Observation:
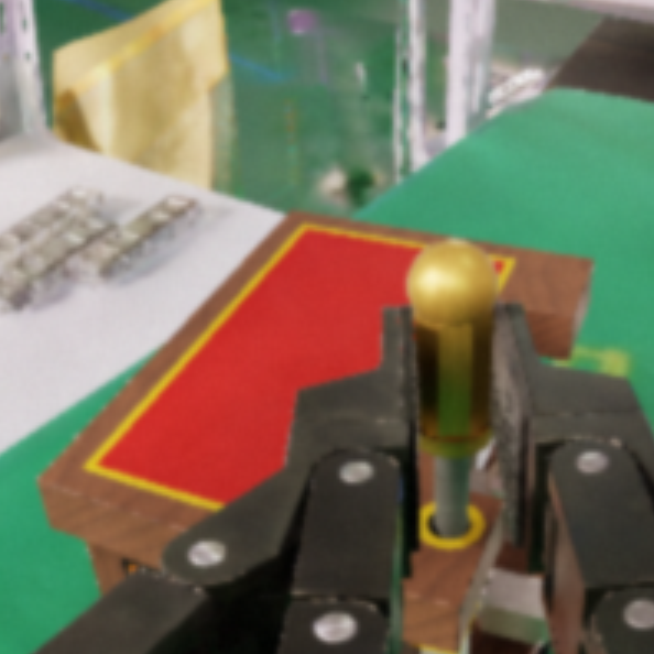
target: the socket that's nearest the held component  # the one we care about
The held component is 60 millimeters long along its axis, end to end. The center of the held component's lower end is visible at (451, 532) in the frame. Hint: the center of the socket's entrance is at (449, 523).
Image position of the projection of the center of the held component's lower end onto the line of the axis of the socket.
(449, 516)
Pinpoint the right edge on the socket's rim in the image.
(468, 524)
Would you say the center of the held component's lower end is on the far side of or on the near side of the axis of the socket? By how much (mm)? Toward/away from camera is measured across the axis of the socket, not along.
Near side, 4.2 mm
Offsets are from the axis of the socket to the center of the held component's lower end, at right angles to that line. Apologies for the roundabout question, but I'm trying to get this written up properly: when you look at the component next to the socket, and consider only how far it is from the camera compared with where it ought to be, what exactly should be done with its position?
Move it farther from the camera
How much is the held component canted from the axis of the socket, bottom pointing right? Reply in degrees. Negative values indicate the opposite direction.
1
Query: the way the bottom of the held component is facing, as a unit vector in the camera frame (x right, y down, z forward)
[0.04, 0.91, 0.41]
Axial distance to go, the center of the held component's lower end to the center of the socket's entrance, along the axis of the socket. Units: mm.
1.9 mm
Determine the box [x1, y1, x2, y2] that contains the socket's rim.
[429, 510, 468, 537]
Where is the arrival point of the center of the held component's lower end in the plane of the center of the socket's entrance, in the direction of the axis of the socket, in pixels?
(450, 539)
